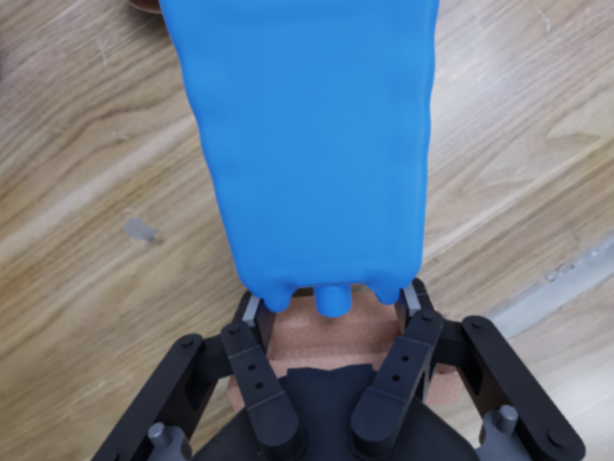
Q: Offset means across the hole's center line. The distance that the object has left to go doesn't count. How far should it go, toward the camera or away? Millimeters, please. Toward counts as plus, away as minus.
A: +1.8 mm

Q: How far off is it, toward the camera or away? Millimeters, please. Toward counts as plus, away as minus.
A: -1.8 mm

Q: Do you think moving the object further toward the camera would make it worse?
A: No

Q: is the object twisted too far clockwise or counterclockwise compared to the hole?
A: clockwise

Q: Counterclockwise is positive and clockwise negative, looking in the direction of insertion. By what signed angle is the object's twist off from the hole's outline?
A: -2°

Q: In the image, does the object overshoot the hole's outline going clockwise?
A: Yes.
